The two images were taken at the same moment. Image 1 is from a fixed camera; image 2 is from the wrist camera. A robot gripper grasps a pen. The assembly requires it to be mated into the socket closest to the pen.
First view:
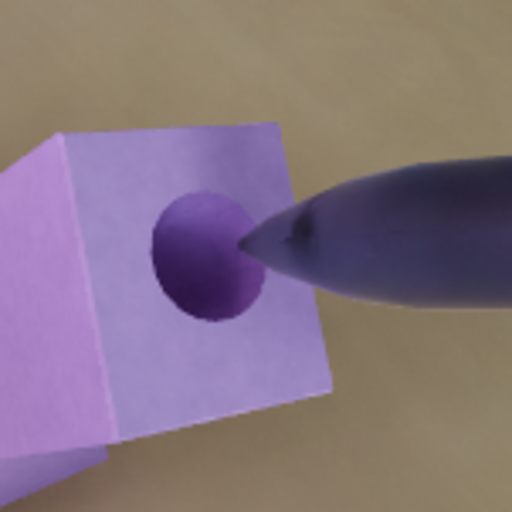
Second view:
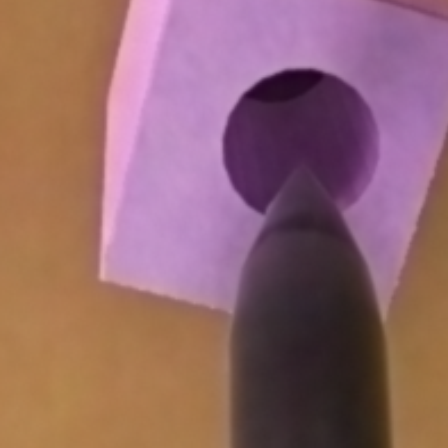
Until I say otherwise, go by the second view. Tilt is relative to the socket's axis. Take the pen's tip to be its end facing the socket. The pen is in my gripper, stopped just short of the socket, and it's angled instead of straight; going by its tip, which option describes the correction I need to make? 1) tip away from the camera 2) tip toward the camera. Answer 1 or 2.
1

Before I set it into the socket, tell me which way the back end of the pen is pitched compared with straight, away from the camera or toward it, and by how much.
Away from the camera by 8°

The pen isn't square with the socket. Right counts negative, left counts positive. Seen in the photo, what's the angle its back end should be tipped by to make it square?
-6°
